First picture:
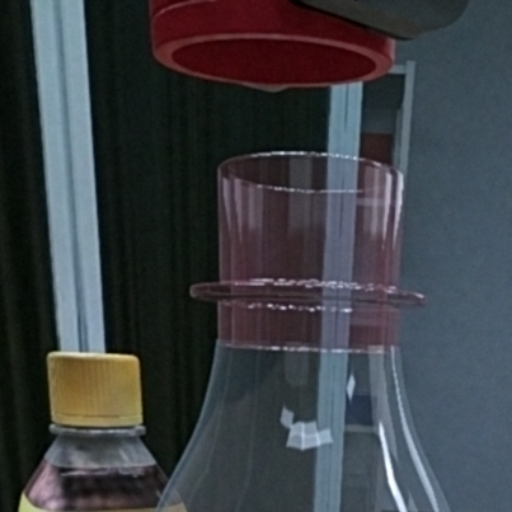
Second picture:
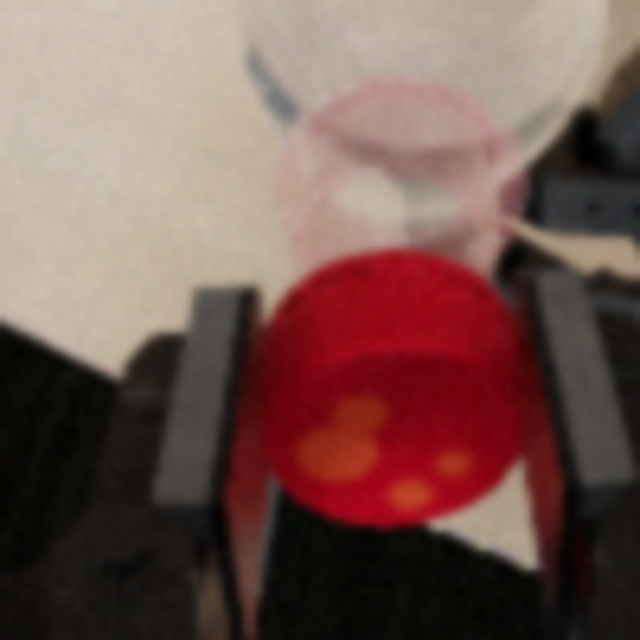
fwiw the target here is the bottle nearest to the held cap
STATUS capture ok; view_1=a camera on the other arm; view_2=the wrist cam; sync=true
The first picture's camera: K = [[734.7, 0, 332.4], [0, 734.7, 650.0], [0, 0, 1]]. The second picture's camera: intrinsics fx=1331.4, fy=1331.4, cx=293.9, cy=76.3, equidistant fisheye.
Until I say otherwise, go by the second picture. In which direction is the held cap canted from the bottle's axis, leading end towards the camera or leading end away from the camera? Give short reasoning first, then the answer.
If it were straight, the held cap would be seen about 39° from end-on
It's seen about 43° from end-on
Its tail end leans 43 - 39 = 4° away from the camera, so its leading end points towards the camera
So: Towards

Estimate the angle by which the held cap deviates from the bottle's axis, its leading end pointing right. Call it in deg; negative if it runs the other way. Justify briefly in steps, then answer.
Leading end at (390, 348)
10 mm back along its center line: (393, 409)
If it were straight, that would be at (386, 404)
The difference has a component of 8.0 px right
At about 9.14 px/mm, that's 8.0 / 9.14 = 0.9 mm
Its tail end leans asin(0.9 / 10) = 5° that way, so its leading end points left
So: -5

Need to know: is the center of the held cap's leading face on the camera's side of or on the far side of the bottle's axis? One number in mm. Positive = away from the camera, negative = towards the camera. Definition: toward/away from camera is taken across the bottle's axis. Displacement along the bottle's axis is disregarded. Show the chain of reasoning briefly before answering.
The second picture: leading end at (390, 348), bottle at (393, 255)
The first picture: leading end at (274, 63), bottle at (312, 173)
Let g be the gap along the axis, d the offset away from the second picture's camera, and s the offset to the right in the second picture
s ≈ 0.4 mm
In the second picture it looks 10.8 mm out along the axis: 0.57 g + 0.82 d = 10.8
In the first picture it looks 11.1 mm out along the axis: 0.98 g + 0.07 d + 0.17 s = 11.1
Solving: g = 10.9 mm, d = 5.6 mm
So: 5.6
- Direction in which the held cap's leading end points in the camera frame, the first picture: [-0.03, 0.88, 0.48]
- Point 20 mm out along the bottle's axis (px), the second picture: (385, 360)
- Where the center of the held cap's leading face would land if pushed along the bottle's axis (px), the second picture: (394, 293)
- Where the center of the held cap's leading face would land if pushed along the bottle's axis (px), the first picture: (273, 166)
